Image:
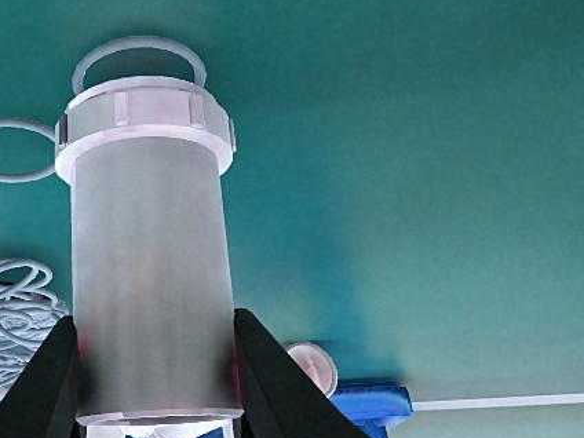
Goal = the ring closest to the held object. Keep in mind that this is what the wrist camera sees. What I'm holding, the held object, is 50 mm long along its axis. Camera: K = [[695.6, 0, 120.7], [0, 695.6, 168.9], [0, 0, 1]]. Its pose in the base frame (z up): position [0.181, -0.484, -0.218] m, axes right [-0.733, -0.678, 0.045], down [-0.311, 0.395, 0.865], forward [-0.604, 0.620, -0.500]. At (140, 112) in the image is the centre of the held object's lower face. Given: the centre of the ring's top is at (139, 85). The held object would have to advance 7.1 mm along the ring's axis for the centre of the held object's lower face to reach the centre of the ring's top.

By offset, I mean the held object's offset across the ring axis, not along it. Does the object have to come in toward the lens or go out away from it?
out
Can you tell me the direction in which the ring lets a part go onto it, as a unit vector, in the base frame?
[0.00, 0.00, -1.00]
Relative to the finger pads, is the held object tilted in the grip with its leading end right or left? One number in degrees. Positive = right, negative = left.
-1
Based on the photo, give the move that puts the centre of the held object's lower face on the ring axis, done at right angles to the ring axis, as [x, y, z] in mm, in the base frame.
[-1.3, 1.1, 0.0]
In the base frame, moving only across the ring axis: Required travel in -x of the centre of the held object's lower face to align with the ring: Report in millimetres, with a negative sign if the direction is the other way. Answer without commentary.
+1.3
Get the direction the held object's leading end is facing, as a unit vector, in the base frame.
[0.08, -0.09, -0.99]
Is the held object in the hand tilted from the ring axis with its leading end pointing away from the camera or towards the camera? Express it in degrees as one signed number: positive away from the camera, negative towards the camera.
-7
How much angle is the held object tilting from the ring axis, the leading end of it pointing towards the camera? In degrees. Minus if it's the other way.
+7
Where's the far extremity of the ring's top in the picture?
(141, 123)
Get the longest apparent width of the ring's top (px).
134 px
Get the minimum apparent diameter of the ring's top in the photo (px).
81 px
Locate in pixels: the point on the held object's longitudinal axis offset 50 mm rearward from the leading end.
(159, 418)
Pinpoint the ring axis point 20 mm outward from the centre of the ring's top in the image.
(146, 182)
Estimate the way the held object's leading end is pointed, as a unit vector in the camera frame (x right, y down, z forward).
[-0.04, -0.92, 0.39]
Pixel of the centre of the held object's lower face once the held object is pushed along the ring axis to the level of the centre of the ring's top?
(138, 80)
